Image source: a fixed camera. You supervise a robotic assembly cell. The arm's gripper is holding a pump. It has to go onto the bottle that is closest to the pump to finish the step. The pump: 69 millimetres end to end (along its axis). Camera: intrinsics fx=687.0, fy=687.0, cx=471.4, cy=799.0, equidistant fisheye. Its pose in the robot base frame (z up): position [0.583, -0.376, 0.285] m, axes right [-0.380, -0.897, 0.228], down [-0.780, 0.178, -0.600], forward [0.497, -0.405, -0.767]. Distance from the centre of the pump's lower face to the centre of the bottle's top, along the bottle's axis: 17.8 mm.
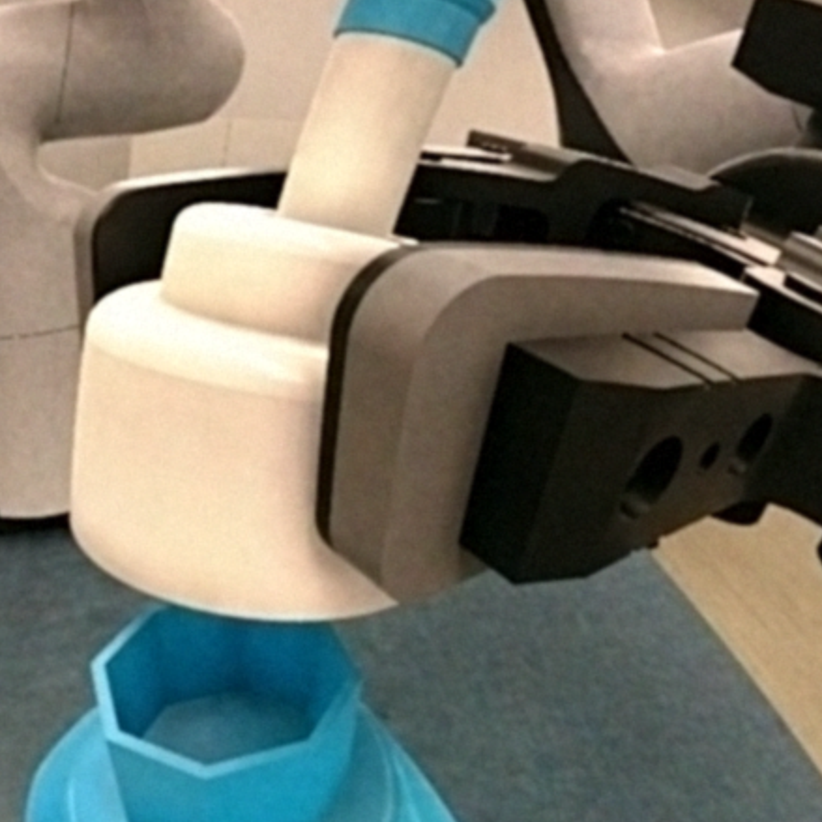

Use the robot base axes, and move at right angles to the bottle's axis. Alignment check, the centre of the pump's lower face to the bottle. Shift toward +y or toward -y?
+y
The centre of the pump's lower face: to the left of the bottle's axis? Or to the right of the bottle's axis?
Right
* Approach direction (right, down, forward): [-0.23, 0.60, 0.77]
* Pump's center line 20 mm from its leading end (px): [309, 305]
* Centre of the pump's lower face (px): [260, 510]
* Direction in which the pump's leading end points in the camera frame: [-0.33, 0.64, 0.70]
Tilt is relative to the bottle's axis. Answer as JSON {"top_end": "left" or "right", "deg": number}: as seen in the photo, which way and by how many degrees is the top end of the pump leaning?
{"top_end": "right", "deg": 7}
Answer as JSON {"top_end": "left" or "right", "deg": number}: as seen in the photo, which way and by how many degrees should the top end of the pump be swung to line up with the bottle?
{"top_end": "left", "deg": 7}
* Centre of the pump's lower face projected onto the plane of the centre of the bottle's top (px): [255, 651]
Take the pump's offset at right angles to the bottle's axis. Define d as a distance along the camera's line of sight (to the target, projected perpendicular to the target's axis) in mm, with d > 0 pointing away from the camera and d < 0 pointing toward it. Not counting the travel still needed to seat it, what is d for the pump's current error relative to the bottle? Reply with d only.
3
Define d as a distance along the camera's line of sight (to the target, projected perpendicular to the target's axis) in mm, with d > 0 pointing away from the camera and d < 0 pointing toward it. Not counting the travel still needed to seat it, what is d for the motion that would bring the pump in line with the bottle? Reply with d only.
-3
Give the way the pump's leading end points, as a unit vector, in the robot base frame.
[-0.02, 0.13, -0.99]
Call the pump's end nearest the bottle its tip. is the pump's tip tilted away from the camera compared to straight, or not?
no
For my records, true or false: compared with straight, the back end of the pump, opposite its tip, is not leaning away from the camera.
False
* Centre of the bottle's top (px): [223, 668]
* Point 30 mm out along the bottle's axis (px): [226, 399]
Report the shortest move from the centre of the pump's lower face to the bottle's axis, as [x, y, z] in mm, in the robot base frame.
[-2.0, 3.9, 0.0]
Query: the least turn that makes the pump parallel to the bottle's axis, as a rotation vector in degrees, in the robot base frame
[-7, -1, 0]
